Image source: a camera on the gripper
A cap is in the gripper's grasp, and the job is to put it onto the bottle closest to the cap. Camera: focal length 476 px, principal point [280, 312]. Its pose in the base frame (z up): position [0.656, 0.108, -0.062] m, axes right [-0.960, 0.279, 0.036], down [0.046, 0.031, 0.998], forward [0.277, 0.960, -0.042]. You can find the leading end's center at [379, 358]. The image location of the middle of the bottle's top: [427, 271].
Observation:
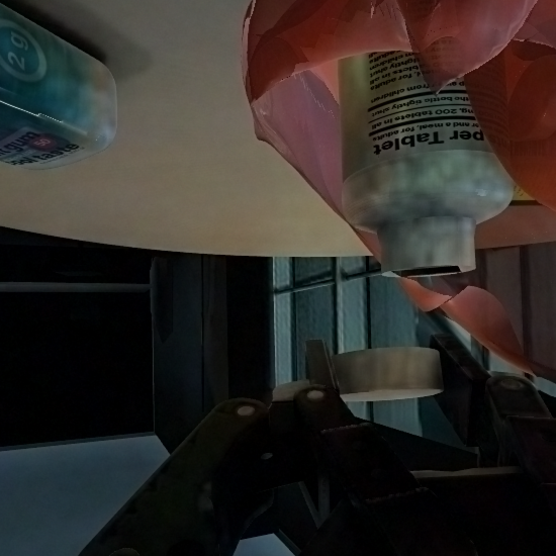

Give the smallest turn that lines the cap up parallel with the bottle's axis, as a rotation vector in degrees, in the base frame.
[-12, 4, 0]

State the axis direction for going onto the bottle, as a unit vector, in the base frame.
[0.00, 0.00, -1.00]

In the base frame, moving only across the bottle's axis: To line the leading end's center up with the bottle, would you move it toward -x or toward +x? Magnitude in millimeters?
-x, 17 mm

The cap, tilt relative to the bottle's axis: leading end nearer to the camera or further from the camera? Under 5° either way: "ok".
further

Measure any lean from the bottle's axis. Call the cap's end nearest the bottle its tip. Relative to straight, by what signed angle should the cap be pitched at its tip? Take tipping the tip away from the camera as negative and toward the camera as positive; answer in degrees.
+12°

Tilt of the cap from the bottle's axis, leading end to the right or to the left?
left

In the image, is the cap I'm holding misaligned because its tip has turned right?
No
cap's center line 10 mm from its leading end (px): [382, 387]
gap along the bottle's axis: 29 mm
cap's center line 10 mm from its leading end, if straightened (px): [380, 387]
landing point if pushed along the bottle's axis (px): [375, 274]
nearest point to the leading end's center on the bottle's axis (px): [431, 356]
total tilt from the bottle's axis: 13°
